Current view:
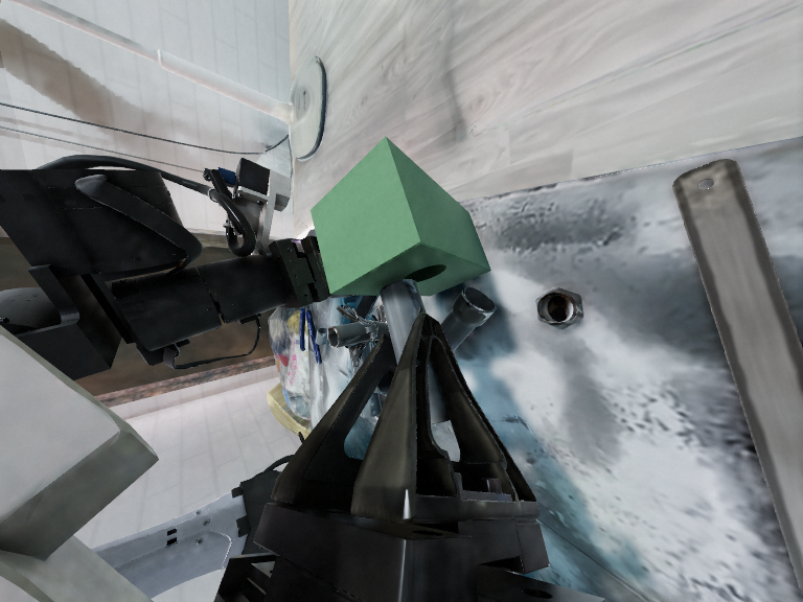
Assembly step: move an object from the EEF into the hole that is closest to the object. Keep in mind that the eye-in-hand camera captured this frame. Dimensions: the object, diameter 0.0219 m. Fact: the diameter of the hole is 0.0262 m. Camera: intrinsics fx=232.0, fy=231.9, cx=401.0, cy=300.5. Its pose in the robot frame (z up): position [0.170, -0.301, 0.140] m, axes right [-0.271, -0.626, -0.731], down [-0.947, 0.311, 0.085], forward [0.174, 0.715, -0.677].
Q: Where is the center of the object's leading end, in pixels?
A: (398,286)

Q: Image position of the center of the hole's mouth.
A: (424,274)

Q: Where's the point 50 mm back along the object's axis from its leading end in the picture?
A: (422,375)

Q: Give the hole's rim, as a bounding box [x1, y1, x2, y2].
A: [402, 264, 446, 283]

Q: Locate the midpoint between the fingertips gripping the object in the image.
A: (408,329)

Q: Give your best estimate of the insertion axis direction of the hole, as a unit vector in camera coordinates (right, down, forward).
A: [-0.28, -0.94, 0.19]

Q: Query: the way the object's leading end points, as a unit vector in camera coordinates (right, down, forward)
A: [-0.25, -0.91, 0.33]

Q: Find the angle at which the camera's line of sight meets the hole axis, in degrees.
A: 75°

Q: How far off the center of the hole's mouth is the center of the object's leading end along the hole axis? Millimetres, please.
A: 2.7 mm

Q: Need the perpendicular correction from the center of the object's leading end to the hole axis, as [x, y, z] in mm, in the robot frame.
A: [0.2, -11.0, -12.5]

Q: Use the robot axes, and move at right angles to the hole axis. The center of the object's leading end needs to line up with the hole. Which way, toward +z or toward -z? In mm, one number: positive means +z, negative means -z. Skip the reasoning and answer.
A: -12.5

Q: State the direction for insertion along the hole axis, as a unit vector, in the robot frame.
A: [1.00, 0.02, 0.00]

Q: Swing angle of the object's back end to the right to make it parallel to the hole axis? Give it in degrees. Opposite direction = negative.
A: 0

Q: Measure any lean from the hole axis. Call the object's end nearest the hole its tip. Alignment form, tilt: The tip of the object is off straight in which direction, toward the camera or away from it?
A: The tip is off straight by 8° away from the camera.

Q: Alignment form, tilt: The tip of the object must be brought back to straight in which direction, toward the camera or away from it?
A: The tip must be brought back 8° toward the camera.

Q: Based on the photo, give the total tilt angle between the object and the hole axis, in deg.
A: 8°

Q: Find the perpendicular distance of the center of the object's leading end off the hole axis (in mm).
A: 16.6 mm
